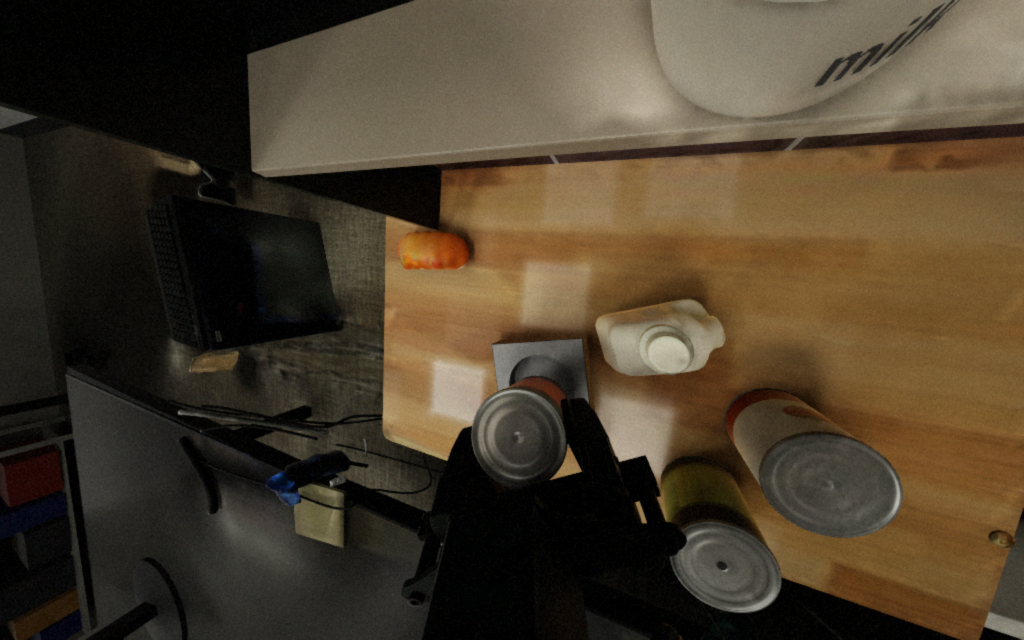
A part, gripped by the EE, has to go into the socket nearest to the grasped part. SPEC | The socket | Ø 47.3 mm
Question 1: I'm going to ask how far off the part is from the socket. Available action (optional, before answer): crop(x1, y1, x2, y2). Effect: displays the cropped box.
crop(410, 330, 630, 550)
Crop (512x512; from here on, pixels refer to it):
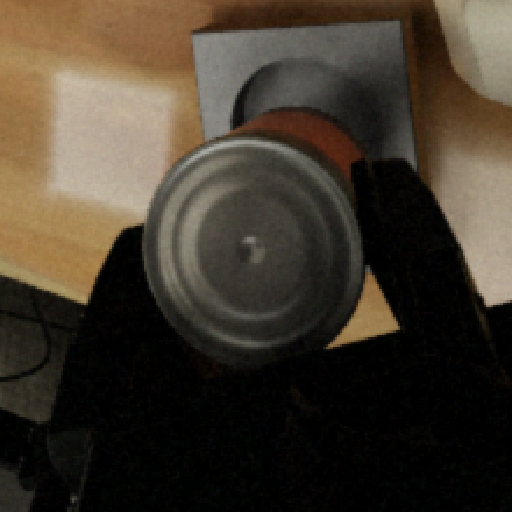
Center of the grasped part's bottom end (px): (297, 186)
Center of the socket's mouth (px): (303, 135)
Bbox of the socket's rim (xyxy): [231, 57, 382, 211]
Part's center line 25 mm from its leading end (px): (281, 207)
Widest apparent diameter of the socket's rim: 162 px
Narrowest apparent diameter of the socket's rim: 143 px
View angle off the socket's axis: 25°
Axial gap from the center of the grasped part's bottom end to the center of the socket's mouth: 20 mm
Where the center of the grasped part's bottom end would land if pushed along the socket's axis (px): (317, 161)
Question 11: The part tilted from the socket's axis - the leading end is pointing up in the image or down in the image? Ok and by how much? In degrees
11° down
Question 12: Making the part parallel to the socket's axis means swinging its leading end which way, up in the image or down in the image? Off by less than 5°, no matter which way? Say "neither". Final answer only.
Up
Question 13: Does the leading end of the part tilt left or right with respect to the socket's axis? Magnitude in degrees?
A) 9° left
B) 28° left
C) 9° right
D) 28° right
A
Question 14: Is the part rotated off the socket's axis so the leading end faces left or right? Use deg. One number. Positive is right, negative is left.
-9
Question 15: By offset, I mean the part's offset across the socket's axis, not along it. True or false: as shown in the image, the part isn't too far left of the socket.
True
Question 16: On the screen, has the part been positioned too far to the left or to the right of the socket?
It has been positioned too far to the right.
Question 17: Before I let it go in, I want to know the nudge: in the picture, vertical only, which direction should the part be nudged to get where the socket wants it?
Up
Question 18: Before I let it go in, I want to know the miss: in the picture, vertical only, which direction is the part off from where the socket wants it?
Down
